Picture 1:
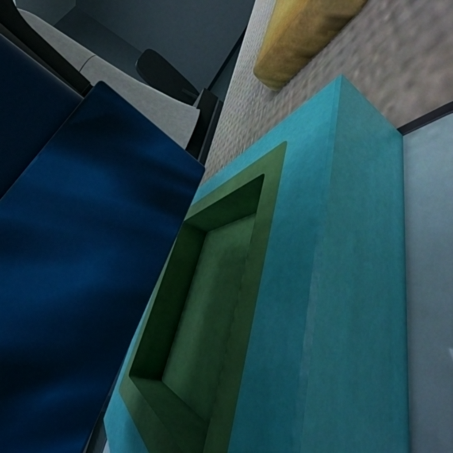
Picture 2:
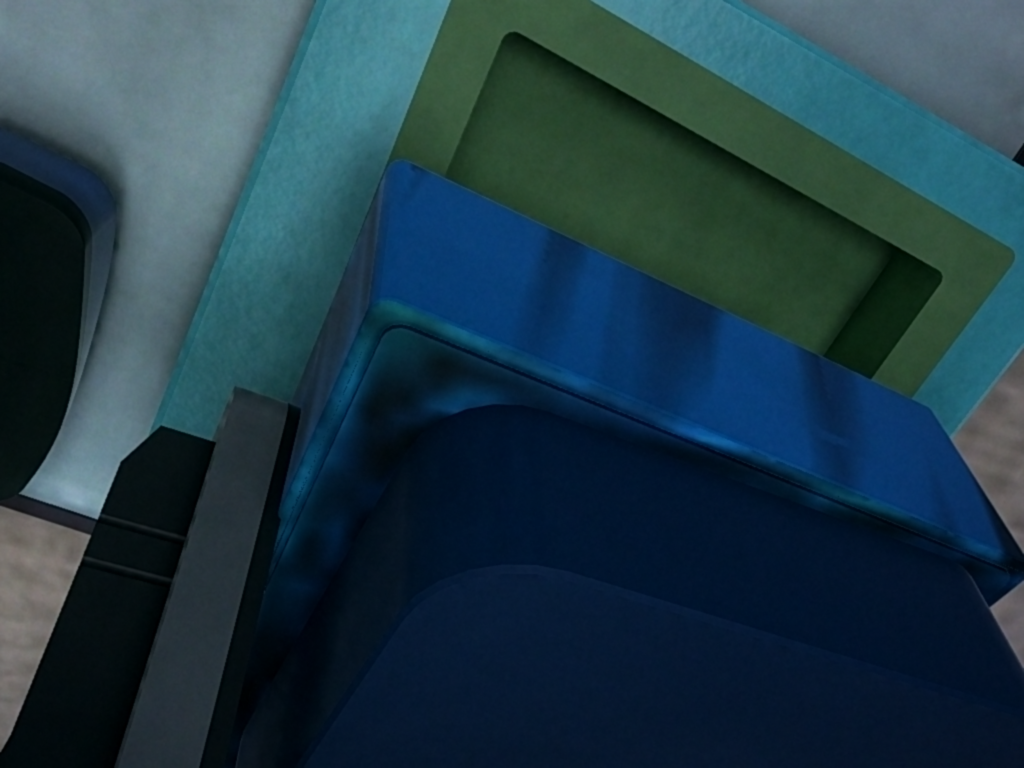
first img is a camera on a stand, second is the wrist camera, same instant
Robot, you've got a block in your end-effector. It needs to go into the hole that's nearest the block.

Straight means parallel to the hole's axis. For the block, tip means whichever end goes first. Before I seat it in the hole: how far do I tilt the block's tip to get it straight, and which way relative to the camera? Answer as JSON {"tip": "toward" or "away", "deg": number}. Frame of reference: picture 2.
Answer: {"tip": "away", "deg": 11}
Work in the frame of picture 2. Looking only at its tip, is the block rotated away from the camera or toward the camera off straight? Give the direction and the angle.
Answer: Toward the camera, 11°
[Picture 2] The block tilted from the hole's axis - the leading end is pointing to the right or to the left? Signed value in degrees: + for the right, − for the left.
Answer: 4
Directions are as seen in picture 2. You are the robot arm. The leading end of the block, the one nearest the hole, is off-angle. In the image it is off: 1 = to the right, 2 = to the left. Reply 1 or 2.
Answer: 1
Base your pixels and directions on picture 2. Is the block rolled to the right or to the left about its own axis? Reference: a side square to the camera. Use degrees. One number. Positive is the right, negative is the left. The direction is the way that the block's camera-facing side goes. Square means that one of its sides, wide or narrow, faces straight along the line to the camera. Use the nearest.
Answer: 33
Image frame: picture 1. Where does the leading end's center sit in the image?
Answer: [89, 303]
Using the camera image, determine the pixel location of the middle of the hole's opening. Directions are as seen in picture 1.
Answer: [184, 292]
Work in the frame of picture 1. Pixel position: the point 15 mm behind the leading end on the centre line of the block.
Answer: [24, 281]
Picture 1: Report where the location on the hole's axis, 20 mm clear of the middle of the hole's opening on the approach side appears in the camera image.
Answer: [128, 274]
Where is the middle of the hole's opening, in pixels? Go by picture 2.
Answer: [619, 368]
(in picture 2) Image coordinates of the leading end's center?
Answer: [547, 496]
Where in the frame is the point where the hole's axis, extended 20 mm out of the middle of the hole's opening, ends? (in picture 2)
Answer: [646, 434]
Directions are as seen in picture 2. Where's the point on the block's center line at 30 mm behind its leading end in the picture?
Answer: [572, 722]
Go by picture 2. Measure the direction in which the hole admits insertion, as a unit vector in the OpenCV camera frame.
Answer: [-0.07, -0.44, 0.90]
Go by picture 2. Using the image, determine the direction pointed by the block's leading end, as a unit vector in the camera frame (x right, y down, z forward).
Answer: [-0.05, -0.62, 0.79]
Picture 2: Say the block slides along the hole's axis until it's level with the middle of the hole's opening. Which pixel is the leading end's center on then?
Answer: [527, 394]
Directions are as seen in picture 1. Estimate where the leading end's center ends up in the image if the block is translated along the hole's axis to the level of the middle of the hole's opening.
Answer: [185, 326]
